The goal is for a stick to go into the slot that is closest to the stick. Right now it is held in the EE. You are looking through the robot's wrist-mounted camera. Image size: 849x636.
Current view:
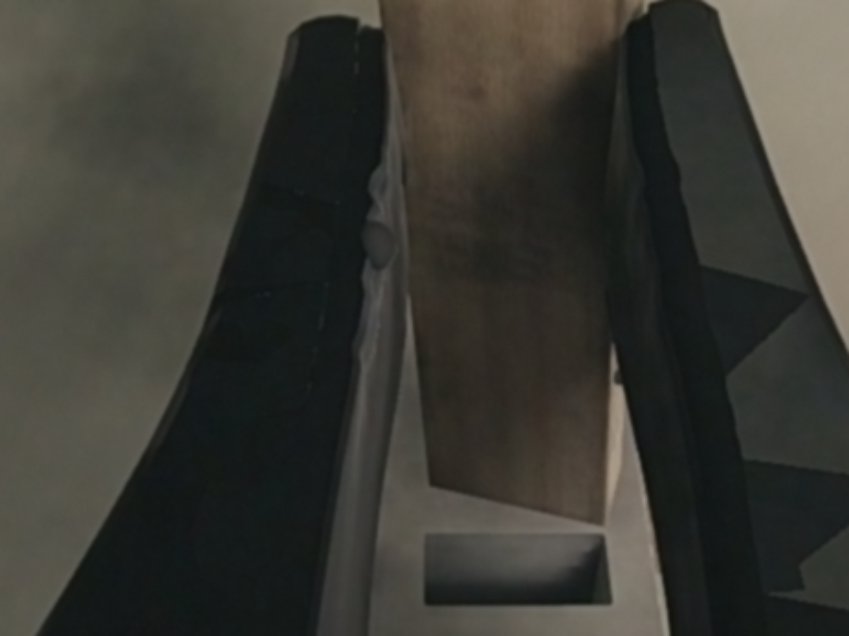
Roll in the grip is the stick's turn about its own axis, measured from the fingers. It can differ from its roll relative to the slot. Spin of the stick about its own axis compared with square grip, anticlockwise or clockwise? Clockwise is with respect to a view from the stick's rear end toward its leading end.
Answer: clockwise
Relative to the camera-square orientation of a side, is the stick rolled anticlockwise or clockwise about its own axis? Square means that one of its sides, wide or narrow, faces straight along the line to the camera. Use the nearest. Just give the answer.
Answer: clockwise
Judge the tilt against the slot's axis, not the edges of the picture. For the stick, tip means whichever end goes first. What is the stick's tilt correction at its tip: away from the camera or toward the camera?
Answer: The tip needs 8° toward the camera.
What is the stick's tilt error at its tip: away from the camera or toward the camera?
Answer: The tip is off by 8° away from the camera.
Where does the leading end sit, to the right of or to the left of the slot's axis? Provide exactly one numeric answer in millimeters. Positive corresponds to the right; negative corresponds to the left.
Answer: 0
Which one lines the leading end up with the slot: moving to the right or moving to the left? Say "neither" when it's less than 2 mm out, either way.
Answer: neither
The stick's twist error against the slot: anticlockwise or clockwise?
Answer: The twist error is clockwise.
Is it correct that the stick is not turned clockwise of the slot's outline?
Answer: No
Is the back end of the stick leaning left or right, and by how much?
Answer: Left, 5°
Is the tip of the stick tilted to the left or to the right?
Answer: The tip is tilted to the right.
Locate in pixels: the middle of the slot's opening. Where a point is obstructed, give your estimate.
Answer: x=517, y=568
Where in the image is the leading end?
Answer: x=525, y=476
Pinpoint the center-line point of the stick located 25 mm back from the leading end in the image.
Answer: x=521, y=317
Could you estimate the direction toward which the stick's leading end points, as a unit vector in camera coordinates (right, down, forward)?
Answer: [0.00, 0.75, 0.66]
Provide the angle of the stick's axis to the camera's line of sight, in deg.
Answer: 32
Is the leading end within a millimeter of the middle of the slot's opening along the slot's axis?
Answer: no
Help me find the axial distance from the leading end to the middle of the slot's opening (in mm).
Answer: 14
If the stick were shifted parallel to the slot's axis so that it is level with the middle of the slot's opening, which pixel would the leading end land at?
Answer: x=513, y=568
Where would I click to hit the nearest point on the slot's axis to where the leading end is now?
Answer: x=529, y=476
